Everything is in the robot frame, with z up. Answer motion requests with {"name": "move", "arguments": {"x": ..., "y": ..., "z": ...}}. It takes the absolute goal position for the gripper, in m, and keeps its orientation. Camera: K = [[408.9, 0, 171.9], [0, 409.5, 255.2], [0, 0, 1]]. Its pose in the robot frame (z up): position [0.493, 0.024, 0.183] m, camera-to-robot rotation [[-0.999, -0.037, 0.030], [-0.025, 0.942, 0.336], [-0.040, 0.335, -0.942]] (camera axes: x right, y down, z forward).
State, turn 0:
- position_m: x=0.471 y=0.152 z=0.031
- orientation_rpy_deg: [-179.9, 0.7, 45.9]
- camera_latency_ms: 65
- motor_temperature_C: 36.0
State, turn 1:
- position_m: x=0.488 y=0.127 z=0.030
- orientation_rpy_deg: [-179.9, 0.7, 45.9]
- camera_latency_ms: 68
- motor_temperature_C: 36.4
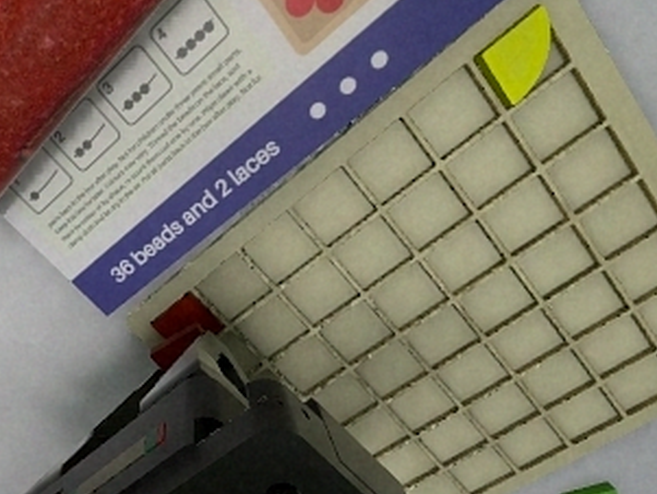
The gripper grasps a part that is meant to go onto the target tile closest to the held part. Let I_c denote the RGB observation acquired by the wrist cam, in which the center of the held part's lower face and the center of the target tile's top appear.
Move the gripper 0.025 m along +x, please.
{"name": "move", "arguments": {"x": 0.513, "y": 0.127, "z": 0.030}}

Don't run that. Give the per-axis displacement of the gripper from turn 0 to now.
x=0.017 y=-0.025 z=-0.001

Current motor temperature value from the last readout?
36.4 C
